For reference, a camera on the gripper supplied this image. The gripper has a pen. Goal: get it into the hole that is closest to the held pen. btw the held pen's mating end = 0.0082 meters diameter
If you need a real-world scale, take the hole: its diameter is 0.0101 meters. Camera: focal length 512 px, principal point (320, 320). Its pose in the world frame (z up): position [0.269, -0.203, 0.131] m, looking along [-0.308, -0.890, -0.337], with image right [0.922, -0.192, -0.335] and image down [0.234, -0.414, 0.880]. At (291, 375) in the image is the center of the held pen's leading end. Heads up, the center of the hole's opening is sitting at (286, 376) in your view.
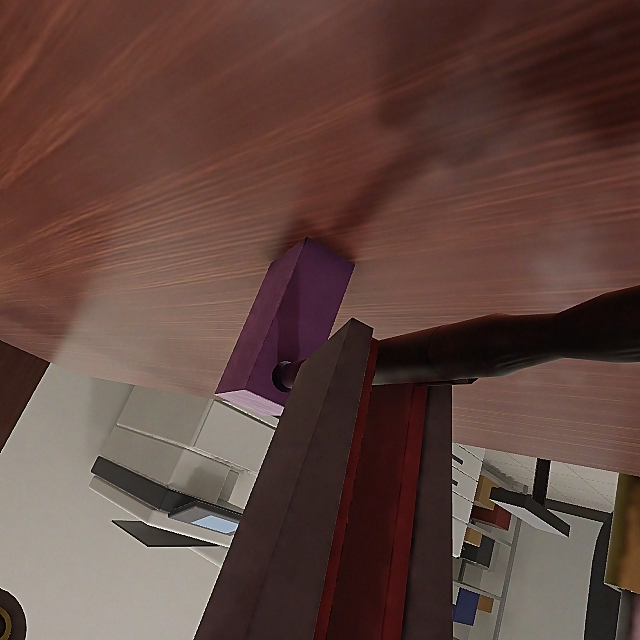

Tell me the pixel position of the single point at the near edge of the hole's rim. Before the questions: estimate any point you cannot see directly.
(272, 379)

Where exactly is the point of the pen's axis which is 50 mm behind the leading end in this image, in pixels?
(354, 366)

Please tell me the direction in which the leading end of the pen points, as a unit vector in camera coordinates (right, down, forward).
[-0.34, 0.15, 0.93]

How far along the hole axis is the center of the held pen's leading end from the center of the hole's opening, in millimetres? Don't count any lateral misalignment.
3.5 mm

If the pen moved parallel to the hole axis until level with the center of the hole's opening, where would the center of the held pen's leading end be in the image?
(287, 376)

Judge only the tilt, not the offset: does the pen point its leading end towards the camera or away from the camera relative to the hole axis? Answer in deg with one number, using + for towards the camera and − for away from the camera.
-6.5

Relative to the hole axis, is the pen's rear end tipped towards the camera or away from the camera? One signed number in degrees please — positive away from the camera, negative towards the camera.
-6.5

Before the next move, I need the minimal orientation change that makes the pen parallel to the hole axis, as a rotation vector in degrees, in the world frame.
[-3, 3, -5]

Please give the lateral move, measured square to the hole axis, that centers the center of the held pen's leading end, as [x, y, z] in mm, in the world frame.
[-0.1, 0.1, 0.2]

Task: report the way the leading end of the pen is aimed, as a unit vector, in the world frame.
[-0.57, -0.82, -0.07]

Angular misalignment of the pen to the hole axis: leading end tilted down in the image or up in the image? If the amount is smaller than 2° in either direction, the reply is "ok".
ok

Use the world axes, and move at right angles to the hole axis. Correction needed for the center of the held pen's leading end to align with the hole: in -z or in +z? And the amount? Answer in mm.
+z, 0.2 mm

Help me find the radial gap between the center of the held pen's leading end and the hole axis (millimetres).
0.3 mm
